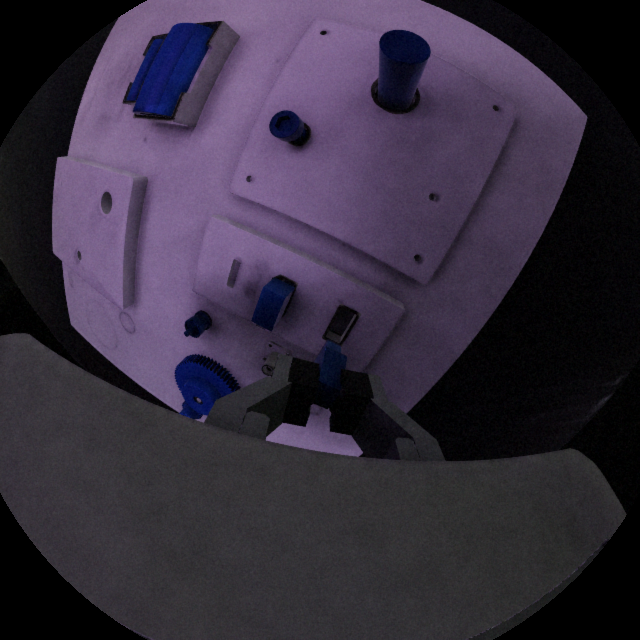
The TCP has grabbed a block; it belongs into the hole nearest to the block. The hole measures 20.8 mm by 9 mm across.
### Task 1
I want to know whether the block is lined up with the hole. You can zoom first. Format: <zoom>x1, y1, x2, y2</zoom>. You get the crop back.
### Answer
<zoom>260, 270, 410, 420</zoom>
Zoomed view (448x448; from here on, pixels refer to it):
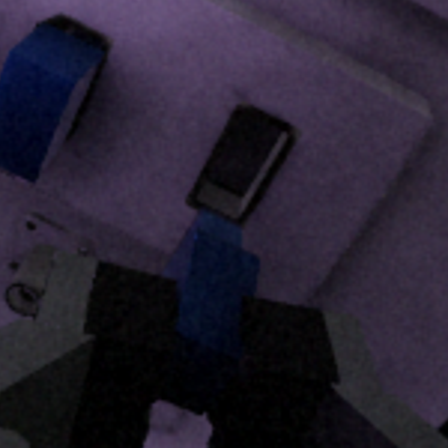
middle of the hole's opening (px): (240, 169)
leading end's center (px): (191, 261)
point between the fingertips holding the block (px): (192, 323)
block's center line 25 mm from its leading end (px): (189, 371)
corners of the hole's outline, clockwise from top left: (244, 111), (290, 134), (237, 222), (194, 201)
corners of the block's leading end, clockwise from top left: (202, 203), (242, 223), (181, 314), (143, 297)
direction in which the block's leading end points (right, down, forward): [0.02, -0.38, 0.92]
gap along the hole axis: 30.2 mm
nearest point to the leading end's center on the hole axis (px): (215, 267)
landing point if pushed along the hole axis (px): (221, 165)
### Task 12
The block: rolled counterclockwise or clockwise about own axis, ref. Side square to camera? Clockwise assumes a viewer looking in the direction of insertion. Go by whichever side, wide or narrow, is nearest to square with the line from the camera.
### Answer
clockwise
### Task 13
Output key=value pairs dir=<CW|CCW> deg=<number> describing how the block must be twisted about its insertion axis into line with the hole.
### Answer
dir=CCW deg=3
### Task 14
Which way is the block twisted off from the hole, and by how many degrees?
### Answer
Clockwise, 3°
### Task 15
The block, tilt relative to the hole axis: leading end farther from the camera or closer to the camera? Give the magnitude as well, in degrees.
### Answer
farther, 6°
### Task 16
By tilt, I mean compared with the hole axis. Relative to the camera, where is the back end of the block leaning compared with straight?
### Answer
Toward the camera
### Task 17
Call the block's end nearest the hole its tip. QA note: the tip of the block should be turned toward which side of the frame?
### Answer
Right
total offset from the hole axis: 3.5 mm
